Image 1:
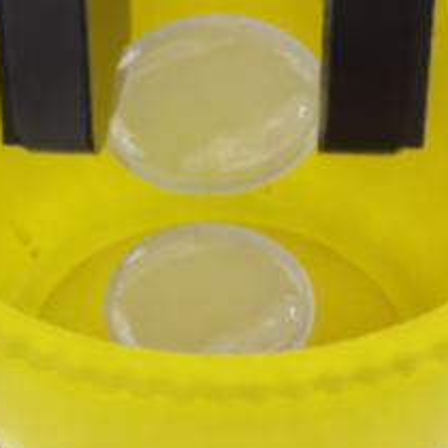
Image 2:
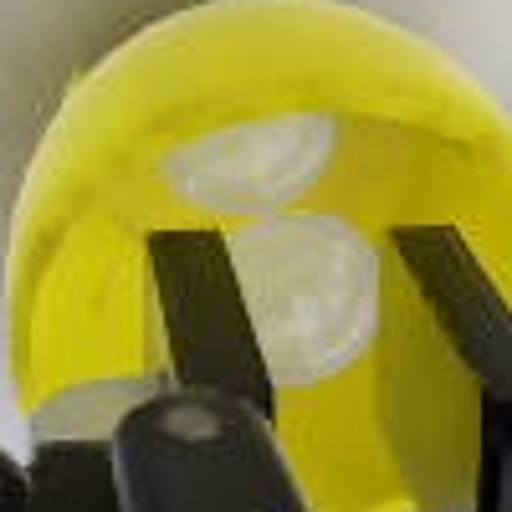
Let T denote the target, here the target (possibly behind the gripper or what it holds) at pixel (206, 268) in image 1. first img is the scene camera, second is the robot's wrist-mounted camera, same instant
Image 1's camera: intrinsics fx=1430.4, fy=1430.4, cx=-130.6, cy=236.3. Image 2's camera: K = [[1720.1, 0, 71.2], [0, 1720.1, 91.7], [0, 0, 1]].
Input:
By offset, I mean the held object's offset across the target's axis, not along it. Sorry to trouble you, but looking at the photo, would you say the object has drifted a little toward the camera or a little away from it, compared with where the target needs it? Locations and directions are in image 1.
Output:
toward
